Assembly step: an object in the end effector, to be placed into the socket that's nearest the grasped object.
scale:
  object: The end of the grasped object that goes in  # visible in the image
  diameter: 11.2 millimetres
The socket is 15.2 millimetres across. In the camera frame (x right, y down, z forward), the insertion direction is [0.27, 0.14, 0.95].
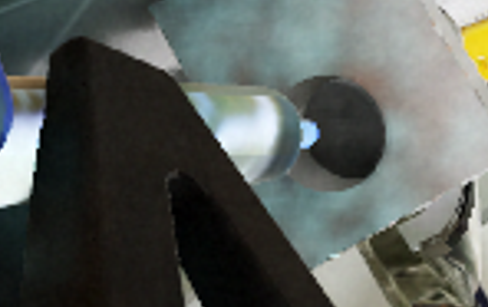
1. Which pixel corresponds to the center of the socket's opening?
(327, 133)
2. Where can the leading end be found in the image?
(307, 132)
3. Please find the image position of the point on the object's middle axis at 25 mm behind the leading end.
(206, 135)
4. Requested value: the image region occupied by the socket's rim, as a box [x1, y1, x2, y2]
[271, 74, 386, 192]
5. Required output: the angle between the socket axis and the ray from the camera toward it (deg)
9
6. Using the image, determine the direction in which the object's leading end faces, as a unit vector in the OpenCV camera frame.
[0.54, 0.14, 0.83]
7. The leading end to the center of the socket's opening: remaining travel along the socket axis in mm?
Hard to tell from nearly end-on: roughly 0 to 17 mm. A look from the side would help.
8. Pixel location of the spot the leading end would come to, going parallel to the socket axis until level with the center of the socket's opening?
(314, 131)
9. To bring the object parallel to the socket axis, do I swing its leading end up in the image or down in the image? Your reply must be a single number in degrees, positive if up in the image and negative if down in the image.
1
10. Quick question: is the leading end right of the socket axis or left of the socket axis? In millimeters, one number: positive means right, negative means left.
-1.8
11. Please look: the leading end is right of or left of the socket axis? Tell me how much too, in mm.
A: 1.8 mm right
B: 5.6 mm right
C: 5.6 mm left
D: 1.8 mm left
D
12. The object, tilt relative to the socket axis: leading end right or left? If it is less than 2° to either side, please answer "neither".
Right
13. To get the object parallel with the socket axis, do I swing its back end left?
No
